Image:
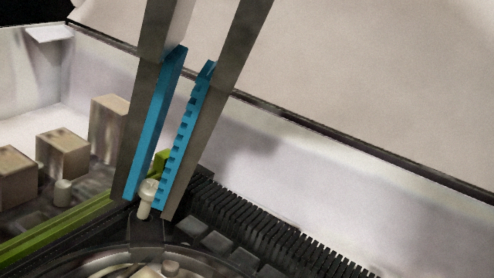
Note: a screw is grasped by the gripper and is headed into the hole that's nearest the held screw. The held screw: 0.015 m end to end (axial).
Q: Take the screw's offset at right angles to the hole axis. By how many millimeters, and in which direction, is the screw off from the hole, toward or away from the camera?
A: 1.3 mm toward the camera

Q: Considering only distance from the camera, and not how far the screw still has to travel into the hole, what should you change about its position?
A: Move it farther from the camera

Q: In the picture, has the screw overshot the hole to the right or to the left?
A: It has overshot to the left.

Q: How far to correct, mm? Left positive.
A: -1.4 mm

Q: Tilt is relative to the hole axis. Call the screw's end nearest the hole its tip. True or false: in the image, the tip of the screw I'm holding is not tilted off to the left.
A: False

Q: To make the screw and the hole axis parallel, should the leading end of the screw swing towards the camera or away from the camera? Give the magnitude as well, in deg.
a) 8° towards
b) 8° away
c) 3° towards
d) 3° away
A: a

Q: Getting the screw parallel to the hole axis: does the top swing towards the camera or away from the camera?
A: away
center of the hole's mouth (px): (146, 217)
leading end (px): (142, 216)
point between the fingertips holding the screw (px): (149, 192)
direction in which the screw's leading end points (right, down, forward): [-0.35, 0.76, 0.55]
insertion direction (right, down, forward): [-0.25, 0.86, 0.45]
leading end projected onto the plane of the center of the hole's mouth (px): (141, 219)
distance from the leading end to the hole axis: 1.9 mm
